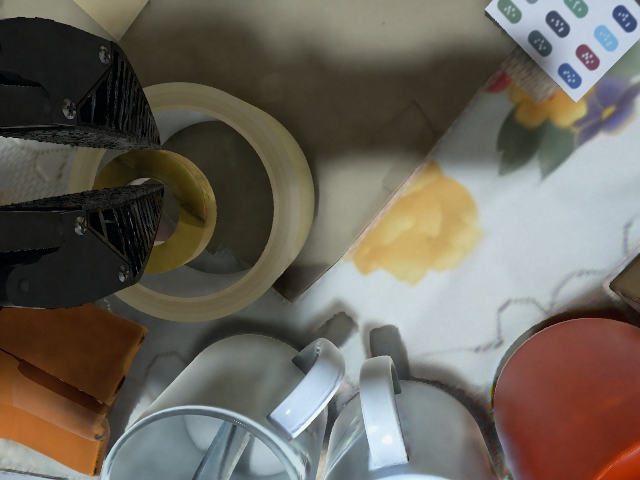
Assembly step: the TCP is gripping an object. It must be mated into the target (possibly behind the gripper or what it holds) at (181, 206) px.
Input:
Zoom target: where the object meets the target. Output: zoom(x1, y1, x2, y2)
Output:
zoom(0, 50, 340, 390)
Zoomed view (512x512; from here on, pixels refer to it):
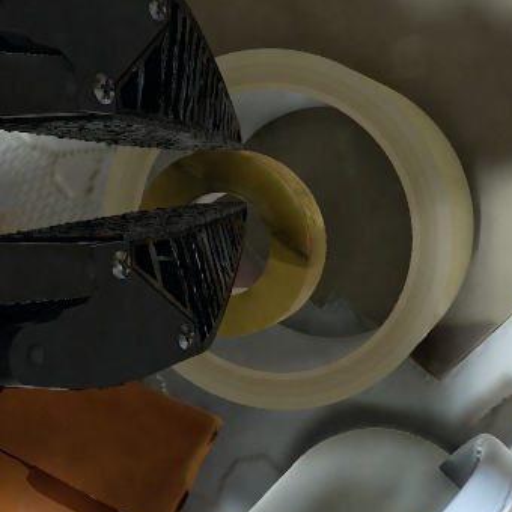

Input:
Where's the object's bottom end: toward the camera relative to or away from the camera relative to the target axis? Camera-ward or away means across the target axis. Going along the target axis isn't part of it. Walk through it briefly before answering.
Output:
Leading end at [242, 240], target at [273, 235]
Gap along the axis ≈ 4.1 mm
Pushed straight in, it lands at [248, 239]
Its miss has a component of 24.9 px away from the camera
Scale that way ≈ 3.55 px/mm
Offset = 24.9 / 3.55 = 7.0 mm
Answer: Away

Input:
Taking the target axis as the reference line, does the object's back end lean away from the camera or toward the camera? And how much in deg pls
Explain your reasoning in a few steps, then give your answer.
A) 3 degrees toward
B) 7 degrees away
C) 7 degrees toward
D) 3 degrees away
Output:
If it were straight, the object would be seen about 24° from end-on
It's seen about 27° from end-on
Its back end leans 27 - 24 = 3° away from the camera, so its leading end points toward the camera
Answer: D

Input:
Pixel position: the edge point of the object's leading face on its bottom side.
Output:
[262, 326]

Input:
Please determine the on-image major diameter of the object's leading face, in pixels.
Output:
180 px

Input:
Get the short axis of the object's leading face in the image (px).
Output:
163 px

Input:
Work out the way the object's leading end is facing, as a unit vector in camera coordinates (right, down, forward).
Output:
[0.16, -0.15, 0.98]

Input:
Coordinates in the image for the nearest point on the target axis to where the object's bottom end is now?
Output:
[267, 236]

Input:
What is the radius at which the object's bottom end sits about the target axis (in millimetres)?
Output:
7.0 mm

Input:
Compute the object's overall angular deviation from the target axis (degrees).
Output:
3 degrees
